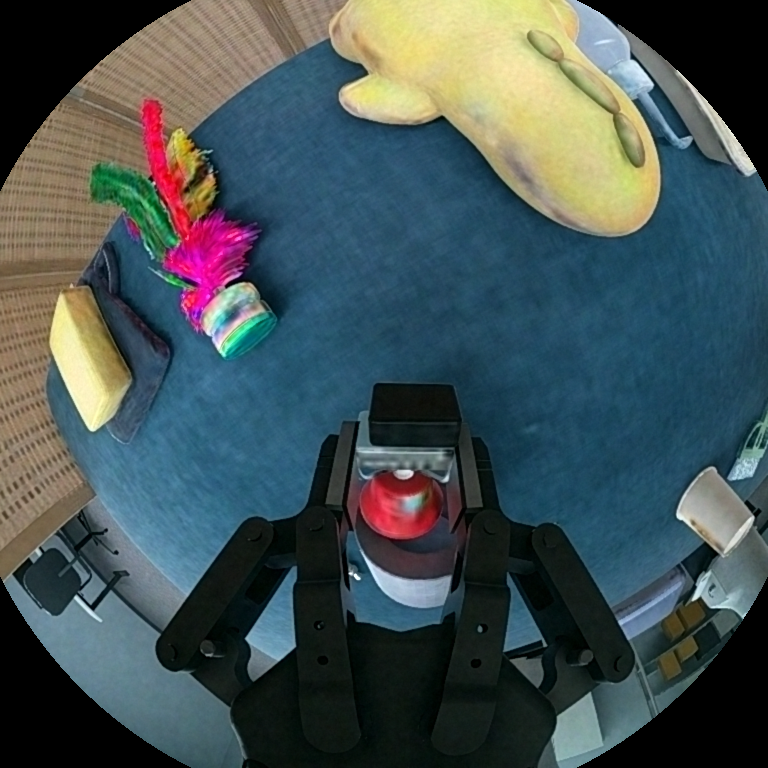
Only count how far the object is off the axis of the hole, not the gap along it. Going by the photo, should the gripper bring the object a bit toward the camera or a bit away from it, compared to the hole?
A bit toward the camera, 6.5 mm.
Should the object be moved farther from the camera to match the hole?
No
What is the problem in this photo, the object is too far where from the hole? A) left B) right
A
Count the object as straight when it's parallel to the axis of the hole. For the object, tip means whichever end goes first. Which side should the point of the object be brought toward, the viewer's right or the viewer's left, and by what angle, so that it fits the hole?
The viewer's right, 7°
